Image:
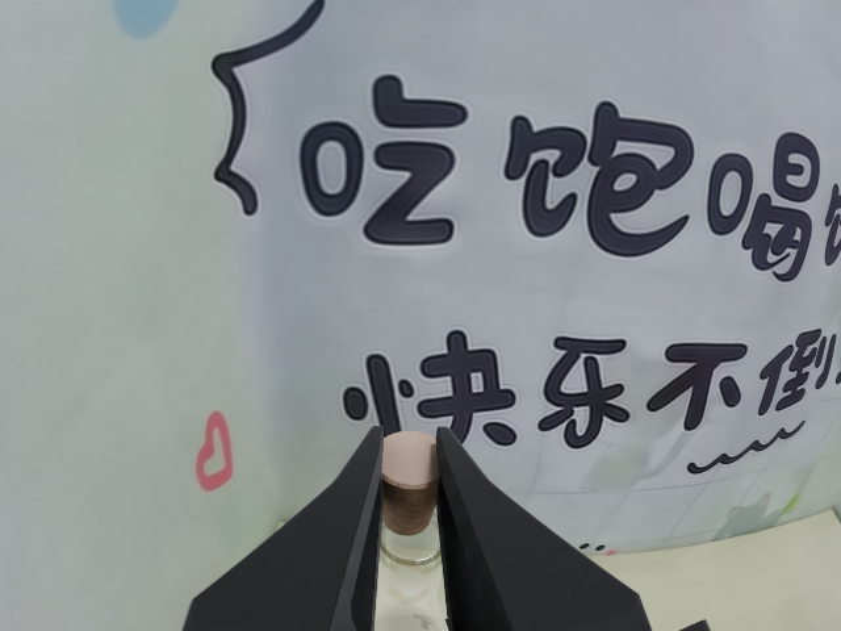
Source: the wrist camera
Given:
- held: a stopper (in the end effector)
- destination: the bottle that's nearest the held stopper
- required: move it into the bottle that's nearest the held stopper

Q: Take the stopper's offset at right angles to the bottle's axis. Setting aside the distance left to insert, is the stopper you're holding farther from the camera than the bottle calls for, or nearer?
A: Nearer
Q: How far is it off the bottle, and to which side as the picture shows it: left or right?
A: 2.8 mm to the left
